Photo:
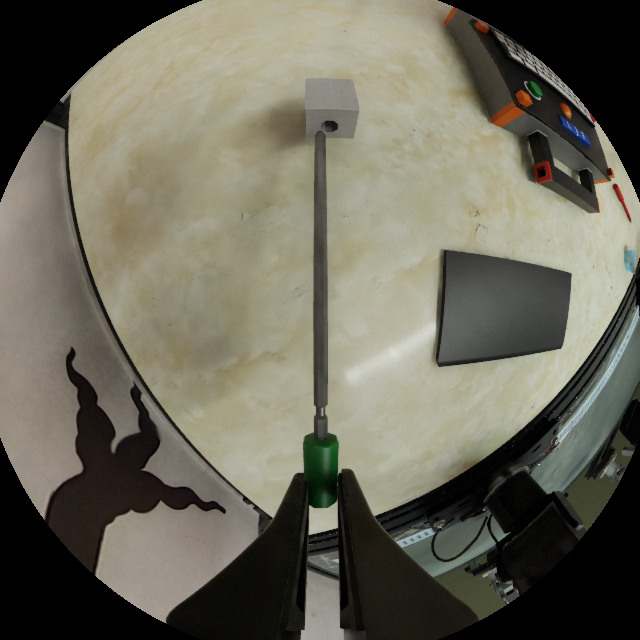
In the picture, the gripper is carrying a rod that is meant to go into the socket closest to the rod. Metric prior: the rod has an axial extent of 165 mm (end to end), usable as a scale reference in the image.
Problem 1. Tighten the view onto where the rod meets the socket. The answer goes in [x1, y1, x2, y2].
[280, 90, 380, 190]
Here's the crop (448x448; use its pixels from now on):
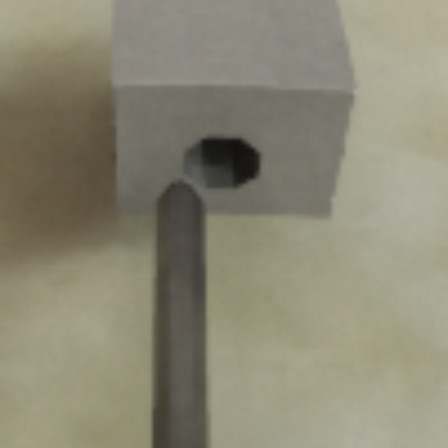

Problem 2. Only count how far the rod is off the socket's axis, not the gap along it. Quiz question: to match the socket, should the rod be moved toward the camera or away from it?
Away from it

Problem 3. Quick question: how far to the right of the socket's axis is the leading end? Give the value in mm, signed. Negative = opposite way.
-4.6

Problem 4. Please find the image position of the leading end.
[179, 185]

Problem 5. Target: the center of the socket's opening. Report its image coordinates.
[221, 163]

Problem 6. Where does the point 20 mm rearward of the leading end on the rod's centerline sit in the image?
[180, 312]

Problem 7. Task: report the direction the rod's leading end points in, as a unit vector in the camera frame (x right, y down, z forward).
[0.00, -1.00, 0.05]

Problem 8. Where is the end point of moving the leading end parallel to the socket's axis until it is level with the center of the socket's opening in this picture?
[178, 154]

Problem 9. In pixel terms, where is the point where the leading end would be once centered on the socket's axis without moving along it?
[223, 194]
